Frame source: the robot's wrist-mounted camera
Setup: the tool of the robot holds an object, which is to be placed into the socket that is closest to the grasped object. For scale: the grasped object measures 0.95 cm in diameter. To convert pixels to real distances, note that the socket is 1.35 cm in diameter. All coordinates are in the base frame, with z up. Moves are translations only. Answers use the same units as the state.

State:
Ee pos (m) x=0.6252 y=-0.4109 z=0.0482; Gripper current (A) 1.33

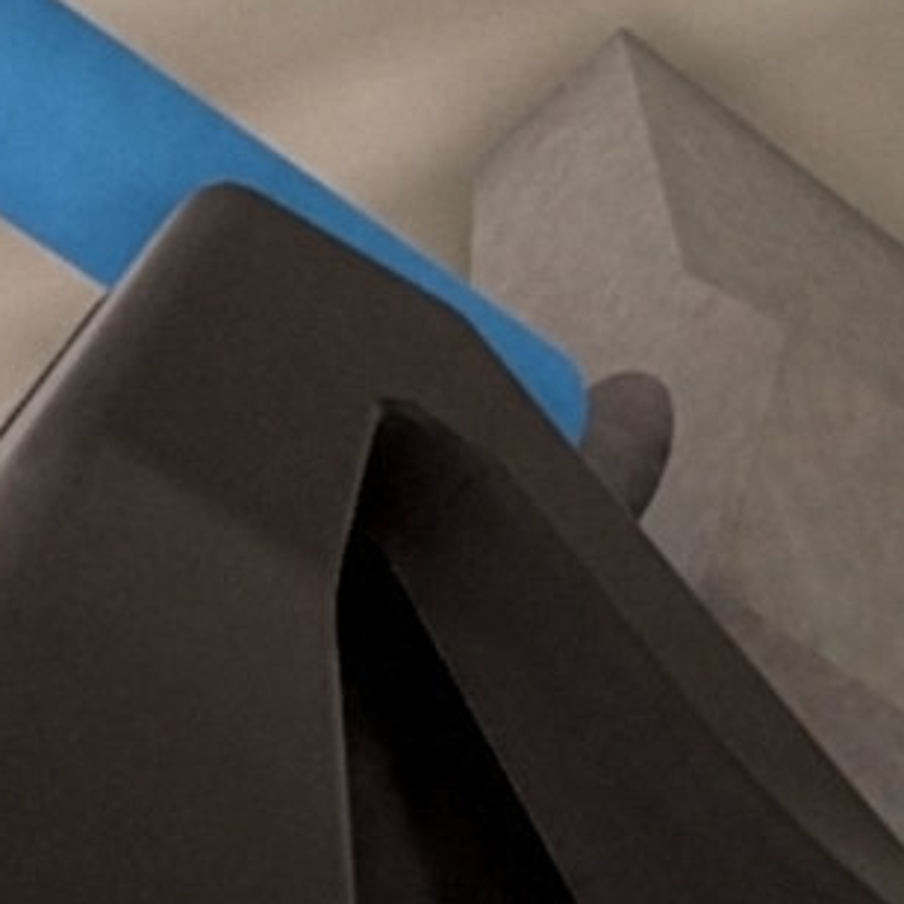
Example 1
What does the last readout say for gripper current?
1.33 A
